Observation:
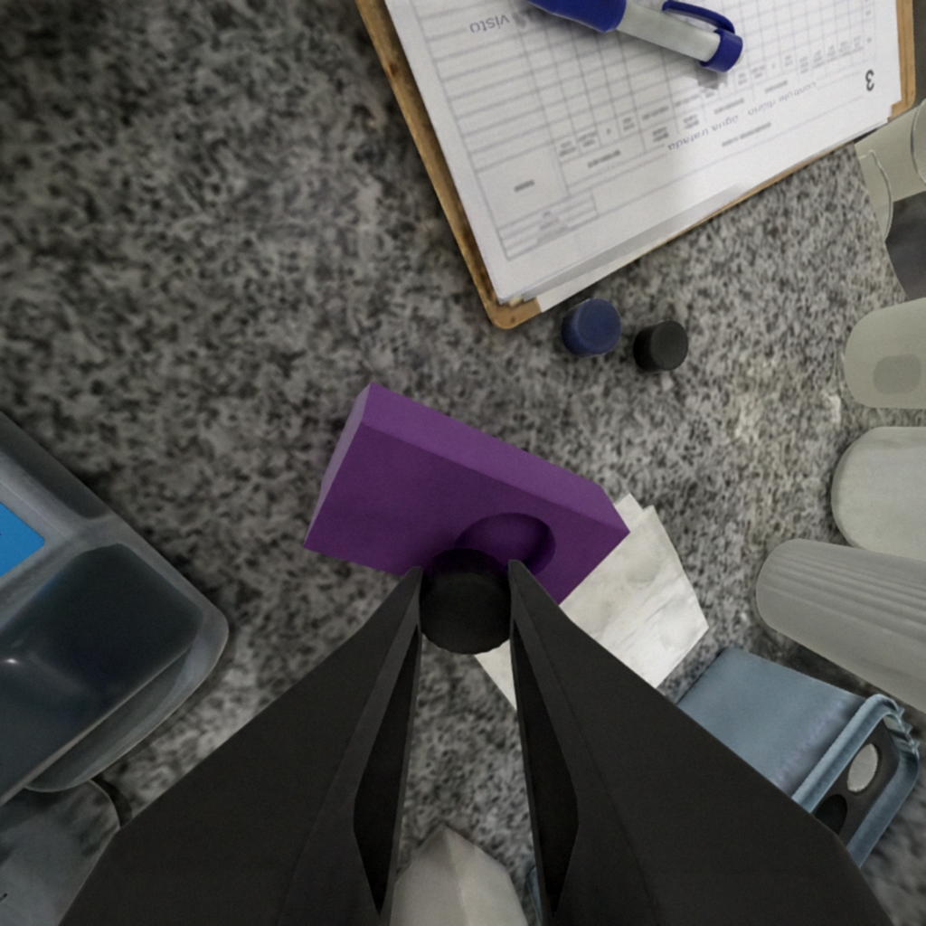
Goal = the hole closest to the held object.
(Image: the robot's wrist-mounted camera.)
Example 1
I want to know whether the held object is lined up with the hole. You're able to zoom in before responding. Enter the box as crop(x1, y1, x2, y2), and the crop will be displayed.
crop(310, 390, 660, 740)
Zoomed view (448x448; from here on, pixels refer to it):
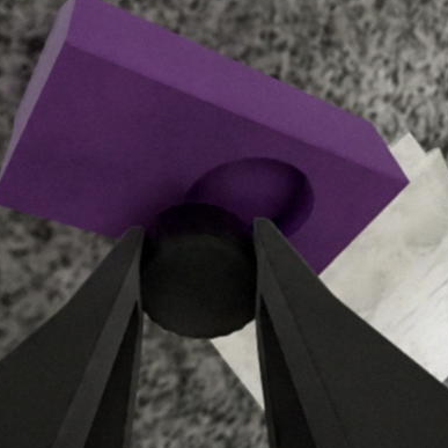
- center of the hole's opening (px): [249, 207]
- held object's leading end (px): [198, 251]
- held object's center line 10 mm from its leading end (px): [198, 281]
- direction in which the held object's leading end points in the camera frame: [0.00, -0.34, 0.94]
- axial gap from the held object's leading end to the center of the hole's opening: 0.77 cm
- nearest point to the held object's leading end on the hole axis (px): [255, 233]
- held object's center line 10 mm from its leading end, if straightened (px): [203, 289]
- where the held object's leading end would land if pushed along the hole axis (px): [194, 224]

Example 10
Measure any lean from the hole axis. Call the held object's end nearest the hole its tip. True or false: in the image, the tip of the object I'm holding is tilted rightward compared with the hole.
True

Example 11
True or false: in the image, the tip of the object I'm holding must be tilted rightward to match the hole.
False

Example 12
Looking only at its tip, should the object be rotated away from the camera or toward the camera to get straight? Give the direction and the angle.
Toward the camera, 14.2°

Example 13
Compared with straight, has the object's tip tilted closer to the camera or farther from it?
Farther from the camera.

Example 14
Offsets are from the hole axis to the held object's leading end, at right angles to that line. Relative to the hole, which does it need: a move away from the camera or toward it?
toward

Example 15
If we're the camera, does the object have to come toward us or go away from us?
toward us
